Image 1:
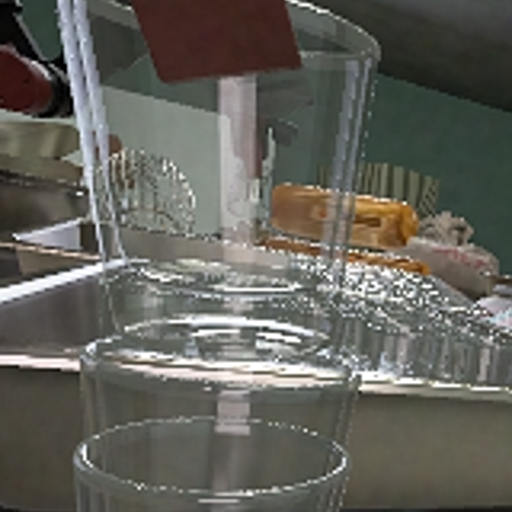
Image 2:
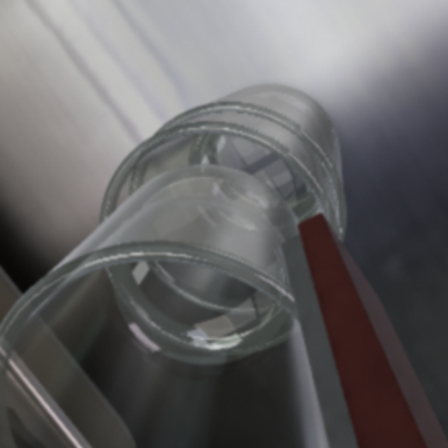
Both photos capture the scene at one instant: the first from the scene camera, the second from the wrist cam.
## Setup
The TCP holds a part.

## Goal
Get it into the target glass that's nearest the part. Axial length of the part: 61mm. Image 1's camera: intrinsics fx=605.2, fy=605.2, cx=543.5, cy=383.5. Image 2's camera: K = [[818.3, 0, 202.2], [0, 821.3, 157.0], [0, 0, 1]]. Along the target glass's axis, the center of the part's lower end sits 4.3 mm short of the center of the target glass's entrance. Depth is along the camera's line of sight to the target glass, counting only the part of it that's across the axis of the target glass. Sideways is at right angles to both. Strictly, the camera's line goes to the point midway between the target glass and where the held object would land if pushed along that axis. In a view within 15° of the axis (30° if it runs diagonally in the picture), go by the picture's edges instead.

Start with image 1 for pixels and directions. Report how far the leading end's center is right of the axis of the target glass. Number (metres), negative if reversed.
-0.0005

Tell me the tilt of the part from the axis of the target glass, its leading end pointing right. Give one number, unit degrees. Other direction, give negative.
5

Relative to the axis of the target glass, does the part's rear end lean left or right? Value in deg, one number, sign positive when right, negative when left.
-5

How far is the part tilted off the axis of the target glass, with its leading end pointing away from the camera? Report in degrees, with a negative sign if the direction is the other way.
5
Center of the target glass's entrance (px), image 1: (234, 358)
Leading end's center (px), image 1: (233, 337)
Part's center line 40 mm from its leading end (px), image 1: (231, 133)
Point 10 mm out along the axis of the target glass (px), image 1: (238, 311)
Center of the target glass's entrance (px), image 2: (214, 244)
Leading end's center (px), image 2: (208, 255)
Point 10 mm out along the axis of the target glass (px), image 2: (203, 262)
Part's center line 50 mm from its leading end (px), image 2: (175, 388)
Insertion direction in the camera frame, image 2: [0.23, -0.26, 0.94]
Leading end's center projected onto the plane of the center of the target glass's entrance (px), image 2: (213, 247)
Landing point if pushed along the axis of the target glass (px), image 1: (231, 357)
